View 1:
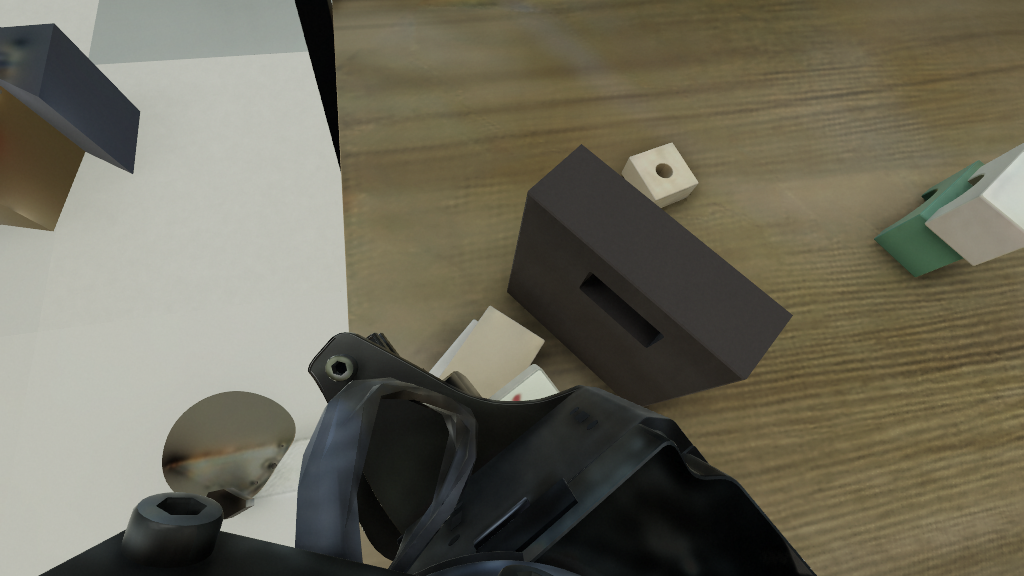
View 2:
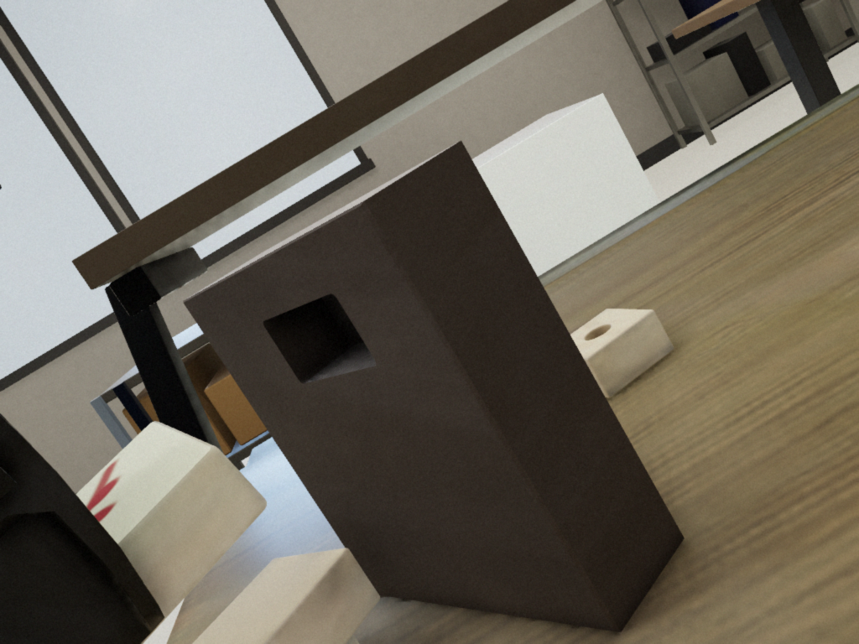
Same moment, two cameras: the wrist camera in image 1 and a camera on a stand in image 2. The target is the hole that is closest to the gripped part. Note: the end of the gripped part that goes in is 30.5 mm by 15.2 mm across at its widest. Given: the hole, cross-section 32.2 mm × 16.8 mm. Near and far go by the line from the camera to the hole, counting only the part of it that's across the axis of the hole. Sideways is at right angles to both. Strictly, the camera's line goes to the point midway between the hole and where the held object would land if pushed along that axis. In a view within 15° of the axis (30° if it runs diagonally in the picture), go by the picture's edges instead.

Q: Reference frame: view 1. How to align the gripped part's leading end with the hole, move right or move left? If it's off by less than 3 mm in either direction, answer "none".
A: Left
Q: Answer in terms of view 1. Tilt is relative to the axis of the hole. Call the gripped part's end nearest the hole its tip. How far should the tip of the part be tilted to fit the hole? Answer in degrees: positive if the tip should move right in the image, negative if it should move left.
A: -7.0°
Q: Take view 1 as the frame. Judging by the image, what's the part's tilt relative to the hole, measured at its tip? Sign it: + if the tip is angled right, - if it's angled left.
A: 7.0°
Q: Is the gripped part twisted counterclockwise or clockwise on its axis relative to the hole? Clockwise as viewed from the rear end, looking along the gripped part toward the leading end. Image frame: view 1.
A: Clockwise
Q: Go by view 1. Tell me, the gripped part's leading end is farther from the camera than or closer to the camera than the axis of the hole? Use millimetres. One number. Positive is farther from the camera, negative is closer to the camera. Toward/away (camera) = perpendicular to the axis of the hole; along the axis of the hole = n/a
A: +5
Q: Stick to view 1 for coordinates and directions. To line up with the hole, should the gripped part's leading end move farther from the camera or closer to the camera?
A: Closer
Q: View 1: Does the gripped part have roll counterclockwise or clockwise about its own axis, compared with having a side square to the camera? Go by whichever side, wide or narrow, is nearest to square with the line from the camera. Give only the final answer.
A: Clockwise
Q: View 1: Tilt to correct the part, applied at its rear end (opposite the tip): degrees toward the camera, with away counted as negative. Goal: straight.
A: 10.5°
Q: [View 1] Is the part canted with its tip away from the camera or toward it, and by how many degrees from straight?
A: Tip toward the camera, 10.5°
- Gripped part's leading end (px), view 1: (565, 398)
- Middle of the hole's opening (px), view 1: (619, 310)
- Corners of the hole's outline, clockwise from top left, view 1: (589, 270), (665, 336), (646, 348), (578, 288)
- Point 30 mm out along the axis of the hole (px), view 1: (562, 373)
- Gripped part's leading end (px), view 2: (211, 456)
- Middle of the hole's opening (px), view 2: (316, 342)
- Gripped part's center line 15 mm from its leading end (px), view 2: (149, 521)
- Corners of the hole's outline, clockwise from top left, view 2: (261, 322), (333, 292), (378, 365), (301, 384)
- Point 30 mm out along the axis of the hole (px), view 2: (203, 425)
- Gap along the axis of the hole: 34 mm
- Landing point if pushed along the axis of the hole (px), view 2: (342, 355)
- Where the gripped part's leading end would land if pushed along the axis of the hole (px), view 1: (629, 326)
